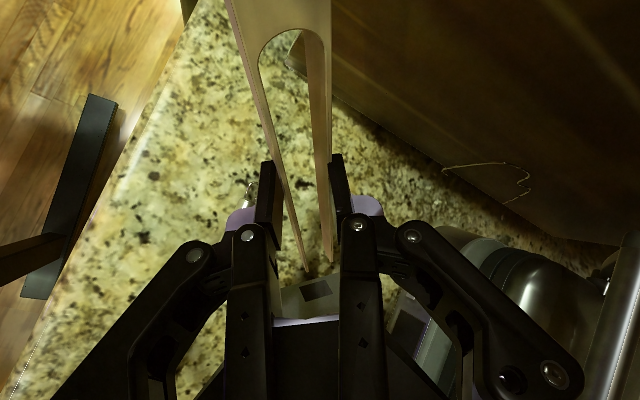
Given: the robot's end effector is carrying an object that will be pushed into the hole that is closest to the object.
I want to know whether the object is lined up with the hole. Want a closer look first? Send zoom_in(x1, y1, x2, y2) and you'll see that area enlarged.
zoom_in(210, 120, 420, 330)
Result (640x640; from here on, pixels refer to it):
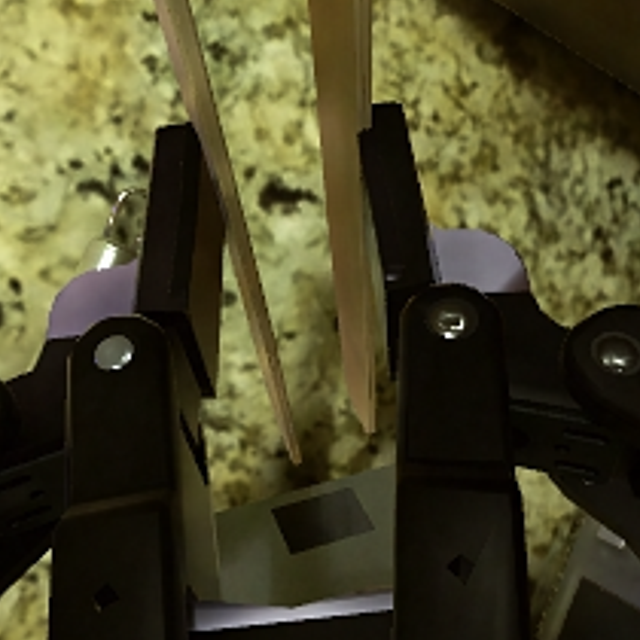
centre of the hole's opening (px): (322, 519)
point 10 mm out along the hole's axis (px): (321, 493)
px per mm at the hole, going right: 3.3
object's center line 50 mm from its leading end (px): (313, 352)
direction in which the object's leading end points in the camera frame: [0.04, 0.52, 0.85]
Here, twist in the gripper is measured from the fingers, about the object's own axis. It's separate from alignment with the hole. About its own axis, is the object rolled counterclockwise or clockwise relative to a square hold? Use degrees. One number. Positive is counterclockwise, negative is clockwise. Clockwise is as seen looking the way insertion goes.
18
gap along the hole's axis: 36 mm
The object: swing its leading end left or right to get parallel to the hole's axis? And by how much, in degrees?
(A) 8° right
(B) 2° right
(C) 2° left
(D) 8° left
C
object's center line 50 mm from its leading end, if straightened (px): (318, 268)
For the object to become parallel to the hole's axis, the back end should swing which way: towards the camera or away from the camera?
away
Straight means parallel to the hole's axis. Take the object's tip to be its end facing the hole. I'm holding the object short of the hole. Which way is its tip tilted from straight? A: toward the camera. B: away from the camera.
B
